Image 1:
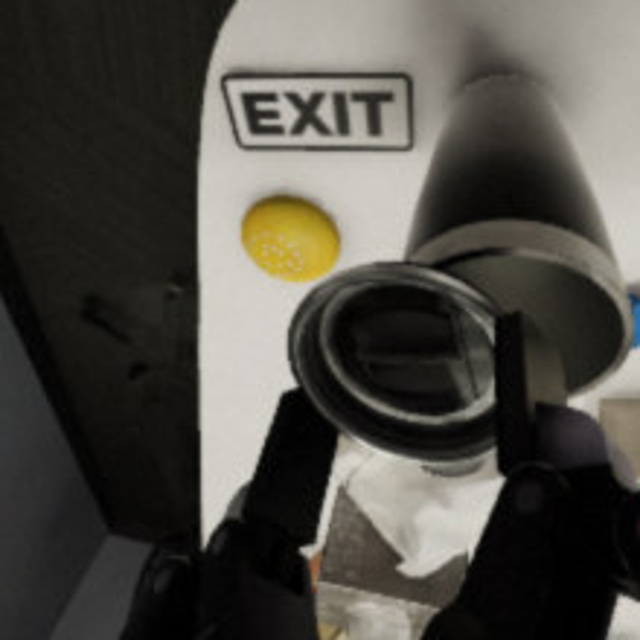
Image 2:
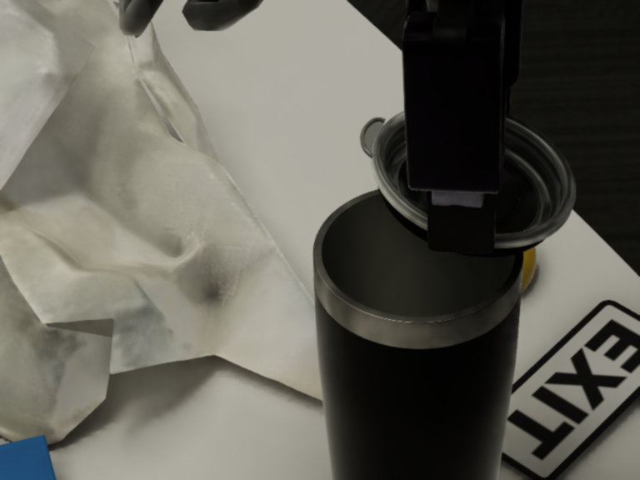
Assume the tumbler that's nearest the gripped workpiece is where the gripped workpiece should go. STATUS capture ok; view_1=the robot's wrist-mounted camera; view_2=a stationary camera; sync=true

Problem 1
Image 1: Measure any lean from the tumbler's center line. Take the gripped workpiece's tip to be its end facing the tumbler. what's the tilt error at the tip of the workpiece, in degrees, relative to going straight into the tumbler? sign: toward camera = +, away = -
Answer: -10.0°

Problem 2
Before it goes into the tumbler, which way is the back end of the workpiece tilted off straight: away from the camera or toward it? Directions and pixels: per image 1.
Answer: The back end is tilted 10.0° toward the camera.

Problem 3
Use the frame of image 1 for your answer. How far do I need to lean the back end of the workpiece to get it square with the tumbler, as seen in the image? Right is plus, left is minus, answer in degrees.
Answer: 6.5°

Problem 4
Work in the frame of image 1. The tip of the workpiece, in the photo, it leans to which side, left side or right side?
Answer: right

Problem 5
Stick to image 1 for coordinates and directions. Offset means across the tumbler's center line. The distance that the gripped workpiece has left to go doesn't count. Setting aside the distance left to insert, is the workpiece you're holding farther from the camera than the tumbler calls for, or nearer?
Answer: Farther

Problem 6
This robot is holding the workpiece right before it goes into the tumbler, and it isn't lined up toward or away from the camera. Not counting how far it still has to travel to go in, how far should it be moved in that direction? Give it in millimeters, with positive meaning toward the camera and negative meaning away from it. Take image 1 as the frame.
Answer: +1 mm

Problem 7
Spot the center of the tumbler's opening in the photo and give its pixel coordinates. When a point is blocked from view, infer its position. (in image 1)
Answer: (506, 338)

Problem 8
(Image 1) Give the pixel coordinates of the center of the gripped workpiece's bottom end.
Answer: (413, 351)

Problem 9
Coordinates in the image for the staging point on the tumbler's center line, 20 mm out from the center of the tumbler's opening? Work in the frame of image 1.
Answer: (507, 396)

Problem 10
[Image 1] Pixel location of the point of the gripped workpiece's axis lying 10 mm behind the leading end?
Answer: (404, 375)

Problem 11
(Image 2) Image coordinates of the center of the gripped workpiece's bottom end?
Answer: (467, 193)

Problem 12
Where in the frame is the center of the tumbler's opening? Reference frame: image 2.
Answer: (418, 250)

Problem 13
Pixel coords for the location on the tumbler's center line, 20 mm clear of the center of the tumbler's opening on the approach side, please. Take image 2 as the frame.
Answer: (418, 205)

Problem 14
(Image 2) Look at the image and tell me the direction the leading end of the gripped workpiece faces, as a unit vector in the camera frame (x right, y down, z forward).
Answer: [-0.18, 0.72, 0.67]

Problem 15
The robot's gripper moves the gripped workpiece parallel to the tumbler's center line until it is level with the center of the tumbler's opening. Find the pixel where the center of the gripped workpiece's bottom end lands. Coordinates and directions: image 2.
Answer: (466, 209)

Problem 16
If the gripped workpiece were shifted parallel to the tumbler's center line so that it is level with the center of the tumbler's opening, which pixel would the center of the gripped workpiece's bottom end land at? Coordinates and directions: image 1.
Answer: (416, 332)

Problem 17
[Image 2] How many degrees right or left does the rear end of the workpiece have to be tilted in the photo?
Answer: 11.8° left.
